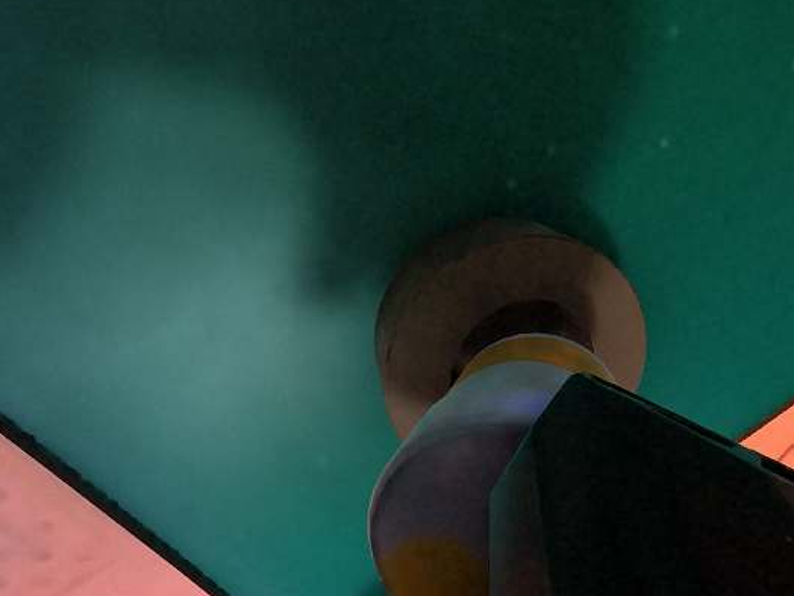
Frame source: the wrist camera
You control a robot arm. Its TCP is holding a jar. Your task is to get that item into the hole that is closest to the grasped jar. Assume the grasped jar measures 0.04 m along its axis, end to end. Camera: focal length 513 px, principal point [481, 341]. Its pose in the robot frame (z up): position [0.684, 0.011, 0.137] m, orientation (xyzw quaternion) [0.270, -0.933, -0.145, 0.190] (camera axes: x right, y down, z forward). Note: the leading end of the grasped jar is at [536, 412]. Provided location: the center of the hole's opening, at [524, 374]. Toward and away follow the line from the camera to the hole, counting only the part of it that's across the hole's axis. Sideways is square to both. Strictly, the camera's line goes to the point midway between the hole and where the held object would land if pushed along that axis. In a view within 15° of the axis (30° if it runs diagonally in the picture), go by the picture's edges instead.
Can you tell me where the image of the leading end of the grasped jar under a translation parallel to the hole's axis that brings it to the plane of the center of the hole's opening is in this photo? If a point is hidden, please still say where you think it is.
[510, 377]

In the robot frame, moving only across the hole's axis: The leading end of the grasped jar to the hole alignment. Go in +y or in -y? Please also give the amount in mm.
2.1 mm -y

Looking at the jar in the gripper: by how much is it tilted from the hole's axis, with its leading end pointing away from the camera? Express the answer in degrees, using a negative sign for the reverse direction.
20.9

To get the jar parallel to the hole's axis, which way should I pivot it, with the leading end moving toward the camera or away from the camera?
Toward

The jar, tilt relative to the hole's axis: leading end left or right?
Right

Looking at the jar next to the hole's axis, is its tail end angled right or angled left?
Left

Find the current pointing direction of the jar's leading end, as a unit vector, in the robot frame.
[-0.43, -0.20, -0.88]

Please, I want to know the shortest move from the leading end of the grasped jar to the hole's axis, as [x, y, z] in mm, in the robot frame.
[-2.4, -2.1, 0.0]

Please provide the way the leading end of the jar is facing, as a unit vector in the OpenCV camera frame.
[0.20, -0.30, 0.93]

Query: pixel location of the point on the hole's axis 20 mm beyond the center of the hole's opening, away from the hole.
[564, 423]

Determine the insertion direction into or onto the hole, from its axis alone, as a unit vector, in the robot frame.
[0.00, 0.00, -1.00]
